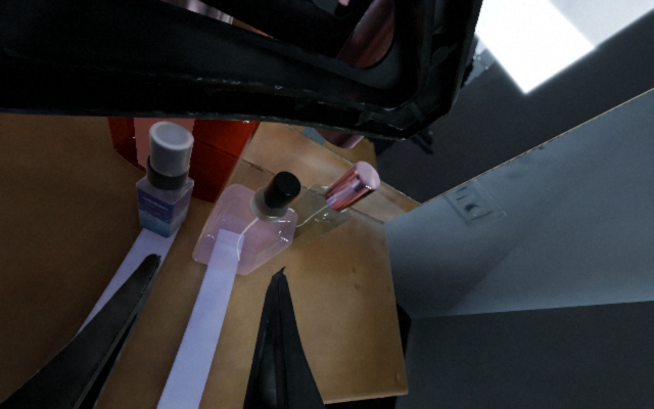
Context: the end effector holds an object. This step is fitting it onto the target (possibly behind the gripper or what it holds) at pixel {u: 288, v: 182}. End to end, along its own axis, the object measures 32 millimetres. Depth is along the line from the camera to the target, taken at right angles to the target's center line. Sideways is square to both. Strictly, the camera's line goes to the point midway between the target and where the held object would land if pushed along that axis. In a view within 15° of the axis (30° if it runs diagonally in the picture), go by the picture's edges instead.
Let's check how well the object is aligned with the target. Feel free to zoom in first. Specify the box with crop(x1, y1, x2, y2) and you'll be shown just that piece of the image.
crop(230, 70, 410, 250)
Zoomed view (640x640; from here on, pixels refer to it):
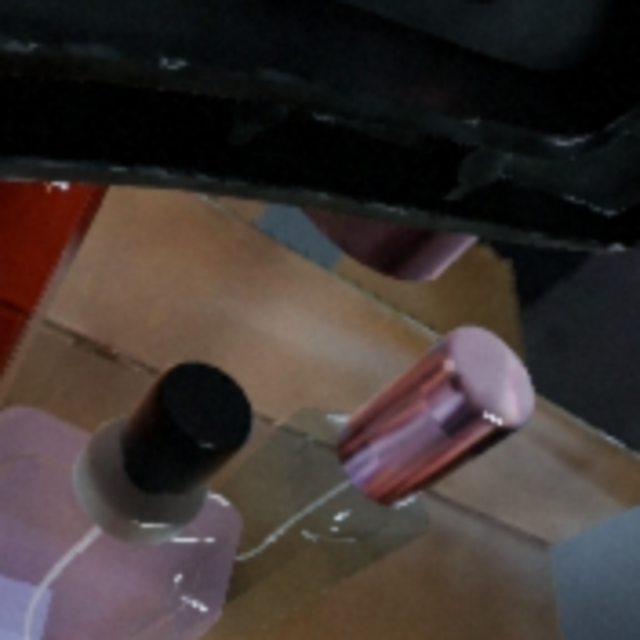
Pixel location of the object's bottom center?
[364, 192]
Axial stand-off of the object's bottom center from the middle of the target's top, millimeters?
26.2 mm
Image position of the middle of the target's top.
[209, 403]
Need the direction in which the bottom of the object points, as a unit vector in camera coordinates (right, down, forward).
[-0.58, 0.44, 0.69]
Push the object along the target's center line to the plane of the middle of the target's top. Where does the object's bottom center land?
[221, 360]
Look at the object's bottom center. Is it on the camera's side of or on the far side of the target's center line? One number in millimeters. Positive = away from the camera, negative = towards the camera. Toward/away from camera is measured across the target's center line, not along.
6.1
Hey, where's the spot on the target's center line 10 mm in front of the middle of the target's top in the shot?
[256, 349]
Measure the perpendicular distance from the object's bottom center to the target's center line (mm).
6.4 mm
